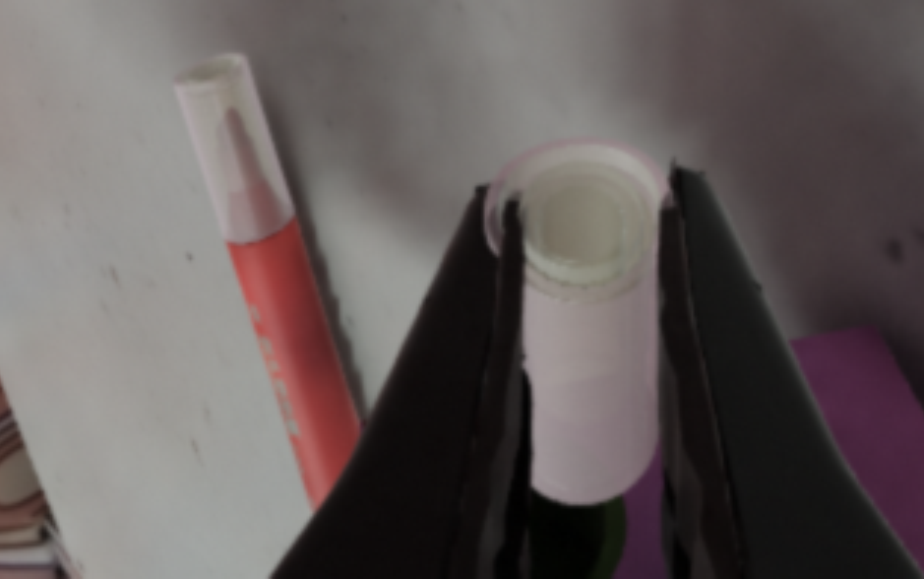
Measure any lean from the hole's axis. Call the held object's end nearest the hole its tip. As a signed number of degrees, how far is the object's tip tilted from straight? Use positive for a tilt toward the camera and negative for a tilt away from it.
-14°
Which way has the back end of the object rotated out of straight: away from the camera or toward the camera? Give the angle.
Toward the camera, 14°
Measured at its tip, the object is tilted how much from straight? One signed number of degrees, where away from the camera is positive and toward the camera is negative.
+14°
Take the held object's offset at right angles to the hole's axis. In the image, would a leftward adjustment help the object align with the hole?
Yes
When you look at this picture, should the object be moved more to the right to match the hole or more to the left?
left
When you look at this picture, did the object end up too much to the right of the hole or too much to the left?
right
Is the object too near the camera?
No
